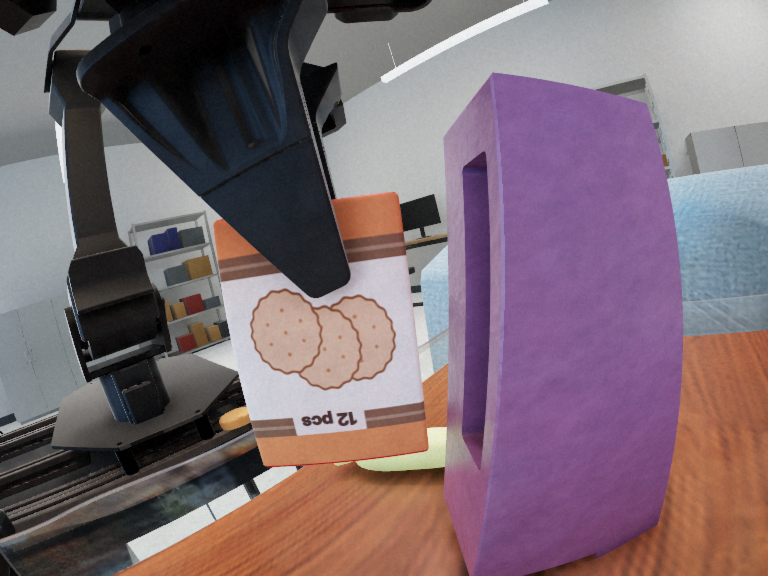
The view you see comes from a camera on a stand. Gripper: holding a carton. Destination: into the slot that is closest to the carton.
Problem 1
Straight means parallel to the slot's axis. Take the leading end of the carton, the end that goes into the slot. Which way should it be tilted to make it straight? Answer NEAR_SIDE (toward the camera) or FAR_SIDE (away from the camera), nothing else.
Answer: FAR_SIDE
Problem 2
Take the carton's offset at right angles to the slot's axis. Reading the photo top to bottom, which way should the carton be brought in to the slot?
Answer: Toward the top
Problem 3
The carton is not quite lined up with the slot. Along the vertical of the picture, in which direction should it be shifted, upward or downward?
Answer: Upward
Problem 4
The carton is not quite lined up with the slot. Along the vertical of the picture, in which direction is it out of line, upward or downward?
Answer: Downward
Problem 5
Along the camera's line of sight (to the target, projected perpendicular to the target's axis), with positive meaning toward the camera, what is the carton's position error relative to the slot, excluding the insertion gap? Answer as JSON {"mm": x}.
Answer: {"mm": -18}
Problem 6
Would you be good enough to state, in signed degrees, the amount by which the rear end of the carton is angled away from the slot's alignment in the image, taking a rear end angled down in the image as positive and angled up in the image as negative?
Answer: +6°
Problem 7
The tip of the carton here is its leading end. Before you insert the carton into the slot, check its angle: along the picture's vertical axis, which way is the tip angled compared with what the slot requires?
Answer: Up
